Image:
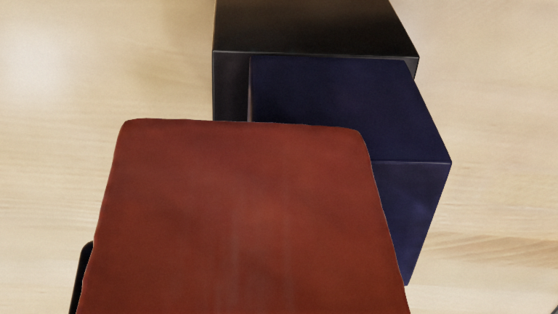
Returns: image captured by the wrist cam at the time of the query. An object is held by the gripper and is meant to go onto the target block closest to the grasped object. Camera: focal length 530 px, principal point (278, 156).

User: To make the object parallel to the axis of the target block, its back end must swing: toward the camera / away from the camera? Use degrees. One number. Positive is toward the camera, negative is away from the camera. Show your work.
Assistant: Leading end at (238, 200)
20 mm back along its center line: (239, 271)
If it were straight, that would be at (238, 267)
The difference has a component of 4.3 px away from the camera
At about 3.02 px/mm, that's 4.3 / 3.02 = 1.4 mm
Its back end leans asin(1.4 / 20) = 4° that way, so its leading end points toward the camera
Final answer: +4

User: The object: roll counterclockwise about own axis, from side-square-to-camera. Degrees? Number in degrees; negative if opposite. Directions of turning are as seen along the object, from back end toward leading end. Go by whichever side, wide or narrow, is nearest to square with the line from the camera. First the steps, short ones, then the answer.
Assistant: Across its leading end, its midline runs from (132, 198) to (340, 203)
Square to the camera, that would run from (133, 202) to (341, 199)
So it's rolled about 3° clockwise
Final answer: -3

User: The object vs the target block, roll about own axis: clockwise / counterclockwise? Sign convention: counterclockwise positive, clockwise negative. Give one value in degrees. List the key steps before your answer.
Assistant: Across its leading end, its midline runs from (132, 198) to (340, 203)
Matched to the target block, that would run from (132, 199) to (340, 201)
So it's rolled about 1° clockwise
Final answer: -1

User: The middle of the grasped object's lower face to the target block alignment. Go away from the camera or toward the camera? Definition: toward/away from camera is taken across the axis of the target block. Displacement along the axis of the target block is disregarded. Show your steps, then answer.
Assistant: Leading end at (238, 200), target block at (340, 231)
Gap along the axis ≈ 3.8 mm
Pushed straight on, it lands at (238, 190)
Its miss has a component of 51.5 px toward the camera
Scale that way ≈ 2.73 px/mm
Offset = 51.5 / 2.73 = 18.9 mm
Final answer: Away
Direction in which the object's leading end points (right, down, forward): [-0.06, -0.69, 0.72]
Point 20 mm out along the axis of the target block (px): (352, 294)
